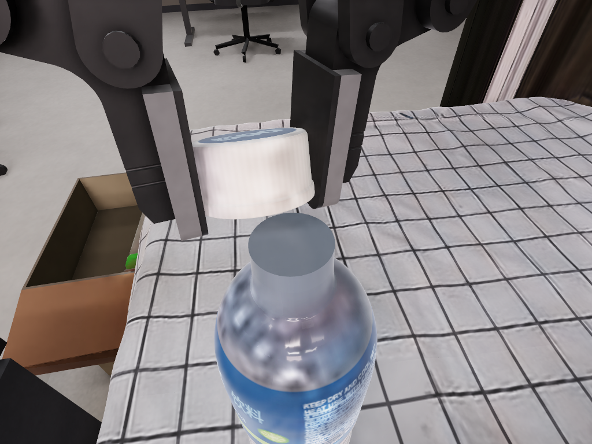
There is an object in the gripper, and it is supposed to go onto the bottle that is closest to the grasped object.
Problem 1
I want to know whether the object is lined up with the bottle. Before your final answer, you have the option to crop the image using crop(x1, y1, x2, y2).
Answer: crop(130, 90, 390, 350)
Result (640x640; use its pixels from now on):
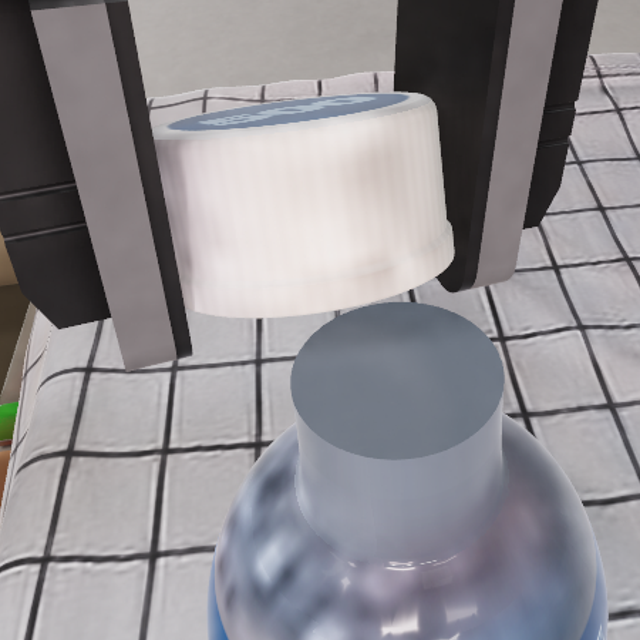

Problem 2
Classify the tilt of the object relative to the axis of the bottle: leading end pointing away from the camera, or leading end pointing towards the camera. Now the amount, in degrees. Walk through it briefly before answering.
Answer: If it were straight, the object would be seen about 51° from end-on
It's seen about 74° from end-on
Its rear end leans 74 - 51 = 23° away from the camera, so its leading end points towards the camera
Final answer: 23° towards

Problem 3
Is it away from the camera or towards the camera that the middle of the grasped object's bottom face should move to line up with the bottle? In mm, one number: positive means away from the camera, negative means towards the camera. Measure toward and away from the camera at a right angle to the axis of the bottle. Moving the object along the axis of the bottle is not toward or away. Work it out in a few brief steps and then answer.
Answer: Leading end at [314, 268], bottle at [396, 373]
Gap along the axis ≈ 12.3 mm
Pushed straight on, it lands at [324, 346]
Its miss has a component of 33.5 px away from the camera
Scale that way ≈ 6.03 px/mm
Offset = 33.5 / 6.03 = 5.6 mm
Final answer: -5.6

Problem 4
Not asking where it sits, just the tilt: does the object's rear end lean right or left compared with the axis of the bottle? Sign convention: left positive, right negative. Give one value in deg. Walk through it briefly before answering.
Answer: Leading end at [314, 268]
10 mm back along its center line: [300, 178]
If it were straight, that would be at [304, 192]
The difference has a component of 4.2 px left
At about 9.62 px/mm, that's 4.2 / 9.62 = 0.4 mm
Its rear end leans asin(0.4 / 10) = 2° that way, so its leading end points right
Final answer: +2
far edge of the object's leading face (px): [318, 233]
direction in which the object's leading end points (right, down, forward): [0.11, 0.93, 0.35]
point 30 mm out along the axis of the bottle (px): [386, 148]
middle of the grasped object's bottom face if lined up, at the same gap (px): [393, 294]
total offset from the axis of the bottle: 10.0 mm
